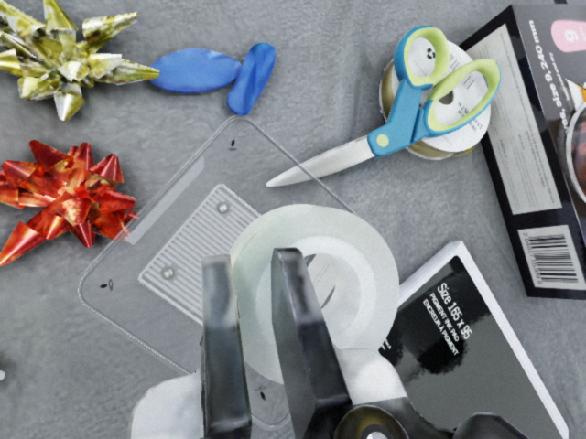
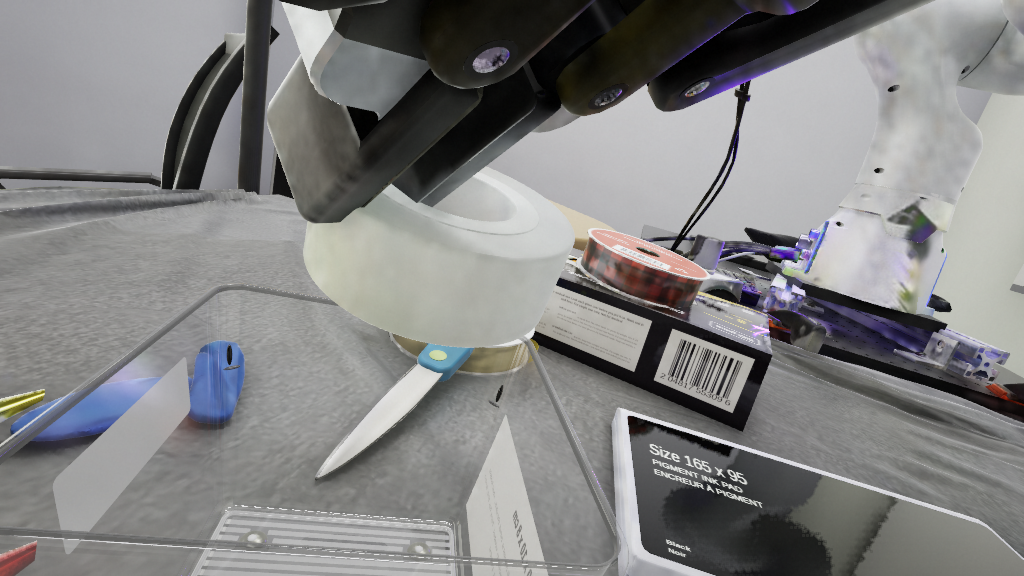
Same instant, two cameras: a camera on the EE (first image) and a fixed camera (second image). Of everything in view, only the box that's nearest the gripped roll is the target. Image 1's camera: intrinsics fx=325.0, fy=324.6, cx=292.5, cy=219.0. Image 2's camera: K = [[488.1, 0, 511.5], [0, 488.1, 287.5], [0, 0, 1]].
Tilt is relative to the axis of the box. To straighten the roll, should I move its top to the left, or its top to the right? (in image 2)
Top to the left
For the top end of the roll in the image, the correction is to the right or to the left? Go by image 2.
left
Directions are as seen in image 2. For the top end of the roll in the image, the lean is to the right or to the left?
right
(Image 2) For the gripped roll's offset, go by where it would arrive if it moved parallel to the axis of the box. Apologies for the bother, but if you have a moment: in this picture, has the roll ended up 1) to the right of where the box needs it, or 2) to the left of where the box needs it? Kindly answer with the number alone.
1
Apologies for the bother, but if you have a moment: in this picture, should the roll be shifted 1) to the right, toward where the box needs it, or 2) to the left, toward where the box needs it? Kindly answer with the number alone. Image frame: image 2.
2
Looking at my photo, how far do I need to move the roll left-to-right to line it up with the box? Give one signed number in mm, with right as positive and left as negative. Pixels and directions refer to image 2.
-9.0 mm
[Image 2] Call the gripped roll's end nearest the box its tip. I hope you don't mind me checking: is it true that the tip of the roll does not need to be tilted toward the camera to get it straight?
No
